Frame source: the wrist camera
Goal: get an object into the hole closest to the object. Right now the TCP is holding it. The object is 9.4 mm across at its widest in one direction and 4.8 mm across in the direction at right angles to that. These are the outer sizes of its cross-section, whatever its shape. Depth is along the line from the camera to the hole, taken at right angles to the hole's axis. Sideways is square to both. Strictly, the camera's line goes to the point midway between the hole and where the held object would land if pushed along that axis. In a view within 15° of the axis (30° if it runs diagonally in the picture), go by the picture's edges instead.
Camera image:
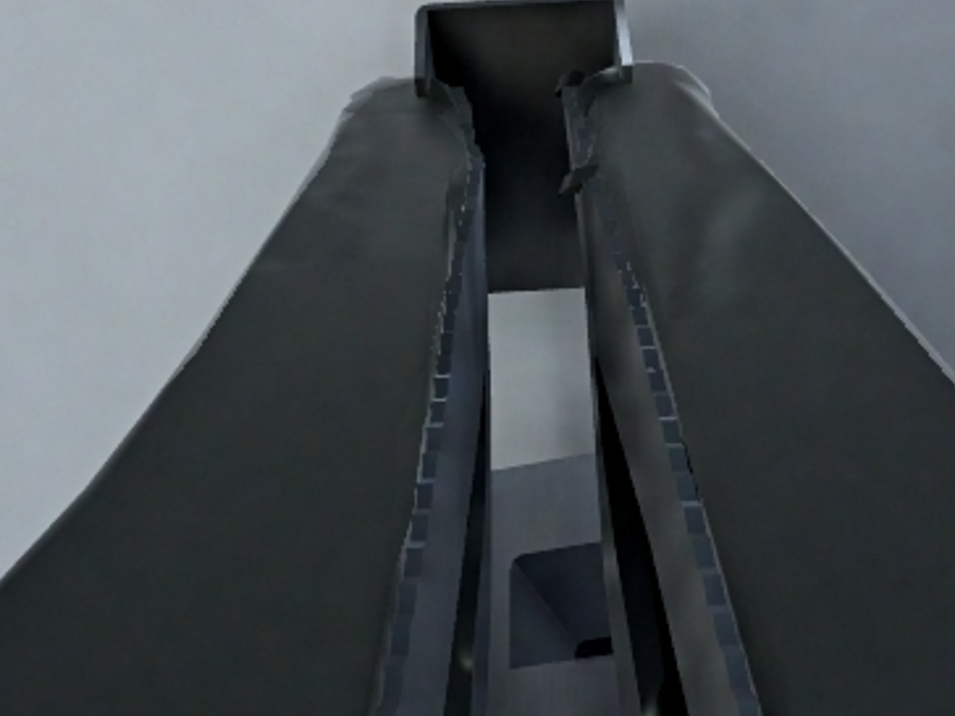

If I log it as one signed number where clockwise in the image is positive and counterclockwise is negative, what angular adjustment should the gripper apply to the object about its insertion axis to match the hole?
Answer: 2.0°

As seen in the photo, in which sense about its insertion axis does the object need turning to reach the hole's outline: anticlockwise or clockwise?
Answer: clockwise

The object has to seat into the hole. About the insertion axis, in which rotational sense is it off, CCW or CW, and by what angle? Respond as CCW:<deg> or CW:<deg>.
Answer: CCW:2.0

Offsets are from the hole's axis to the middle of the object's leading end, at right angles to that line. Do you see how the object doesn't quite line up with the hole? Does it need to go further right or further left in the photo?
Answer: It needs to go further left.

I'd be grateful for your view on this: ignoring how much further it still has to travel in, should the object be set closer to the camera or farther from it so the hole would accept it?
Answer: closer

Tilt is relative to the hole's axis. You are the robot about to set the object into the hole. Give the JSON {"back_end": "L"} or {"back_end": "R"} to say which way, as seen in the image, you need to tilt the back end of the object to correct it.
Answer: {"back_end": "L"}
